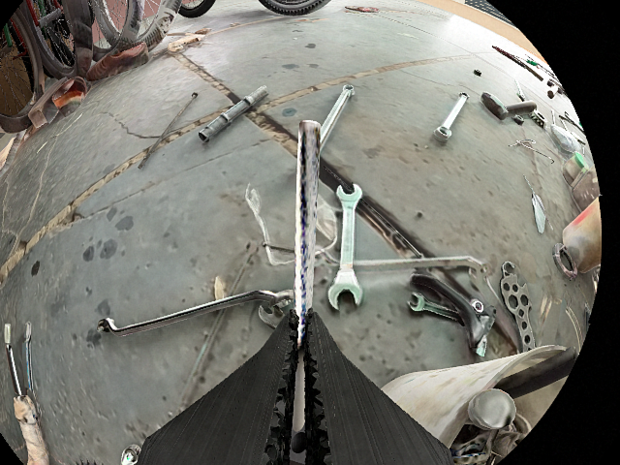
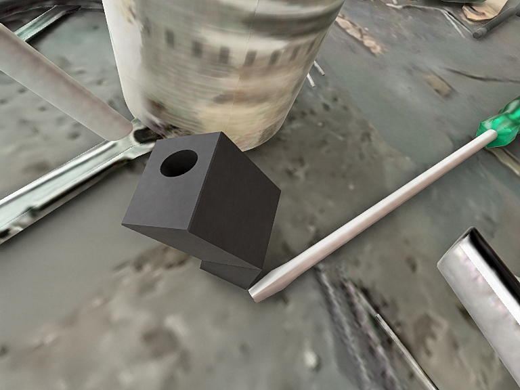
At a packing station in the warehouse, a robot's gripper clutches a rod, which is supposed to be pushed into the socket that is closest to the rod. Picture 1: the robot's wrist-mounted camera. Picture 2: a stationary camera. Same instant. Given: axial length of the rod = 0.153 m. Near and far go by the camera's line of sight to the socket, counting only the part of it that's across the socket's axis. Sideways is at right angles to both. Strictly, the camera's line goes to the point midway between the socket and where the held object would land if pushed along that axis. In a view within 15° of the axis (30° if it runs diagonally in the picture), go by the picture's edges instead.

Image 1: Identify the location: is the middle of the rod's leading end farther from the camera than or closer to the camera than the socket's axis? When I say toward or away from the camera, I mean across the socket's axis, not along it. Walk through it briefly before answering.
Image 1: leading end at [298, 423], socket at [299, 442]
Image 2: leading end at [120, 132], socket at [178, 163]
Let g be the gap along the axis, d the offset away from image 1's camera, and s the offset to the right in image 1
s ≈ -0.8 mm
In image 1 it looks 12.1 mm out along the axis: 0.43 g + 0.9 d = 12.1
In image 2 it looks 18.3 mm out along the axis: 0.82 g + 0.4 d + 0.41 s = 18.3
Solving: g = 21.1 mm, d = 3.4 mm
=> Farther
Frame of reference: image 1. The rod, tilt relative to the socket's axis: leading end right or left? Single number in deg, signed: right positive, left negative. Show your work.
Leading end at [298, 423]
50 mm back along its center line: [300, 371]
If it were straight, that would be at [299, 371]
The difference has a component of 1.3 px right
At about 2.17 px/mm, that's 1.3 / 2.17 = 0.6 mm
Its tail end leans asin(0.6 / 50) = 1° that way, so its leading end points left
=> -1
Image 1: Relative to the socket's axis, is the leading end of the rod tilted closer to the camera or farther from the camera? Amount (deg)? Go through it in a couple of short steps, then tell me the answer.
Leading end at [298, 423]
50 mm back along its center line: [300, 371]
If it were straight, that would be at [299, 371]
The difference has a component of 0.5 px farther from the camera
At about 1.54 px/mm, that's 0.5 / 1.54 = 0.3 mm
Its tail end leans asin(0.3 / 50) = 0° that way
=> 0 deg
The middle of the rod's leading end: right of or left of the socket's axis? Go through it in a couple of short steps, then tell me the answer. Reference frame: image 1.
Leading end at [298, 423], socket at [299, 442]
Gap along the axis ≈ 21.0 mm
Pushed straight in, it lands at [298, 438]
Its miss has a component of 1.2 px left
Scale that way ≈ 1.57 px/mm
Offset = 1.2 / 1.57 = 0.8 mm
=> Left
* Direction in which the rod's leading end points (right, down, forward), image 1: [-0.04, 0.96, 0.29]
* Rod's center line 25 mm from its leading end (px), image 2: [32, 70]
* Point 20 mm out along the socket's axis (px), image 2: [131, 128]
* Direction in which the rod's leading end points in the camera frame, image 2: [0.49, 0.44, 0.75]
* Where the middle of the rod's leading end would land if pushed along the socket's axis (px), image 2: [170, 168]
